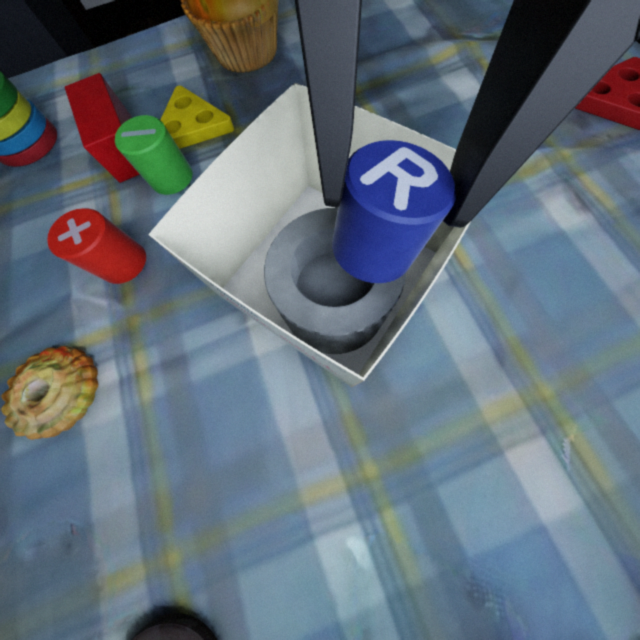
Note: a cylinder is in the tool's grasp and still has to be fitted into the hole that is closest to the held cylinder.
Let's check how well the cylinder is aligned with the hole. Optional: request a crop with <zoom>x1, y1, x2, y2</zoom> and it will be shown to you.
<zoom>280, 120, 520, 360</zoom>
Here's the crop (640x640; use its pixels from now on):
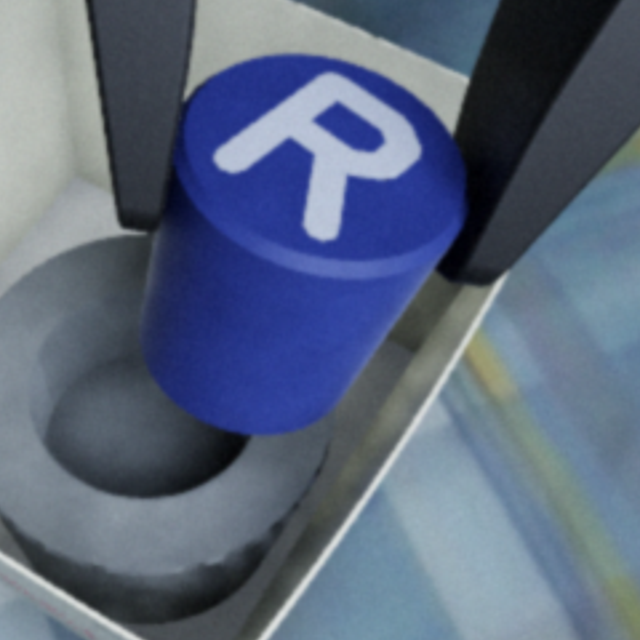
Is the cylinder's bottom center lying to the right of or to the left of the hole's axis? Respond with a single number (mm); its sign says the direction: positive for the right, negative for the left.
12.7
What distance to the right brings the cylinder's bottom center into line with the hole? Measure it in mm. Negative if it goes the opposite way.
-12.7
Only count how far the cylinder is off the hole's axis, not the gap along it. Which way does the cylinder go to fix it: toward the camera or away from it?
Toward the camera, 4.9 mm.
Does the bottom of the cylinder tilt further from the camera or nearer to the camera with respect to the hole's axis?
Nearer
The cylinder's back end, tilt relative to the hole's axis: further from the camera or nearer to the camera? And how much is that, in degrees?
Further, 6 degrees
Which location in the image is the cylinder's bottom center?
(244, 345)
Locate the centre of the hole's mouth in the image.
(143, 389)
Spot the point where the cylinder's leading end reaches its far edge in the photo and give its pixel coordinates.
(251, 262)
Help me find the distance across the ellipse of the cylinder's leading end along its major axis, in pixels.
217 px
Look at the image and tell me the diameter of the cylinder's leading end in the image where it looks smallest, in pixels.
171 px
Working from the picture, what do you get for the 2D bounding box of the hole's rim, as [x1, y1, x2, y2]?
[28, 289, 261, 497]
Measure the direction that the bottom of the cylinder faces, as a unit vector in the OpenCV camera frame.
[-0.07, 0.37, 0.93]
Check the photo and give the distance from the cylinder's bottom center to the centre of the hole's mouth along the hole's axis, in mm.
5.6 mm
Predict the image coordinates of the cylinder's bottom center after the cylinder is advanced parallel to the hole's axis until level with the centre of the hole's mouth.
(239, 367)
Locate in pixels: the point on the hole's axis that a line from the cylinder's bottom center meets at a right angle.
(143, 368)
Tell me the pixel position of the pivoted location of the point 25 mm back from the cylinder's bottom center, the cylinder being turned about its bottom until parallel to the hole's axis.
(280, 202)
